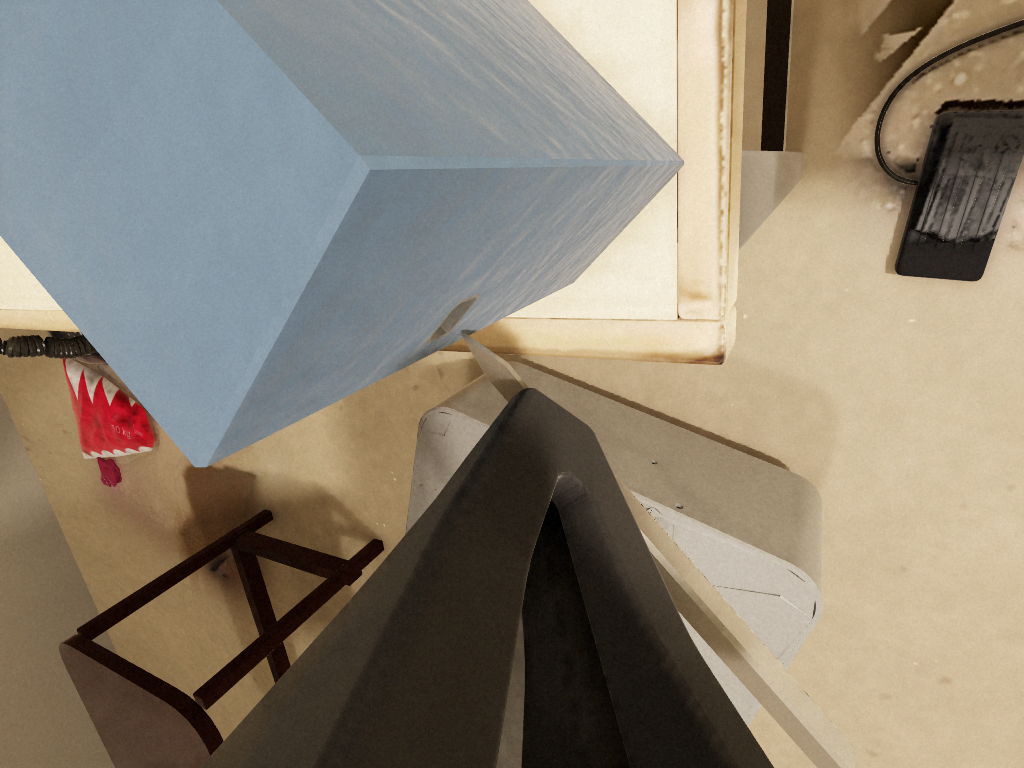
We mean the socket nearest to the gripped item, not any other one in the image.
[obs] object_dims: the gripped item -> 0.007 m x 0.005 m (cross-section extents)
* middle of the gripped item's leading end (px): (463, 334)
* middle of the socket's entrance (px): (453, 318)
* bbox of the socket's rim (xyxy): [427, 295, 479, 342]
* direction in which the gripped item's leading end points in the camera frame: [-0.66, -0.75, -0.10]
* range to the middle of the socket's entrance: 8.0 cm
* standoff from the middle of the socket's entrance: 1.0 mm
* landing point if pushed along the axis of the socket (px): (458, 329)
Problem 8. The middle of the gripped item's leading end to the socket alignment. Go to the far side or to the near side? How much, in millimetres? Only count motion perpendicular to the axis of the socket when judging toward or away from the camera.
near side, 7.9 mm
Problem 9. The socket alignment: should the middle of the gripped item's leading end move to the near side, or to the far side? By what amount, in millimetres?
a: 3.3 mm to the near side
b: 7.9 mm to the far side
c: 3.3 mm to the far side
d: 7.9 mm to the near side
d
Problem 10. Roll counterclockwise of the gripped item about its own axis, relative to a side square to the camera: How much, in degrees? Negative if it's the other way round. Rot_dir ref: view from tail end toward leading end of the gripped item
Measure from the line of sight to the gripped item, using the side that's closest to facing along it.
-36
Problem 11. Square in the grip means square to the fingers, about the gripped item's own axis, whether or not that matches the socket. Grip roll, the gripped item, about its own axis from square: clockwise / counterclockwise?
counterclockwise
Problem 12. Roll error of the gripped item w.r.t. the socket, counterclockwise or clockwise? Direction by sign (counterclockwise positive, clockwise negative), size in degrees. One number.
20
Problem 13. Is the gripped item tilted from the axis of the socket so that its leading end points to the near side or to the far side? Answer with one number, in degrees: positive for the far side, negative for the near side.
-10
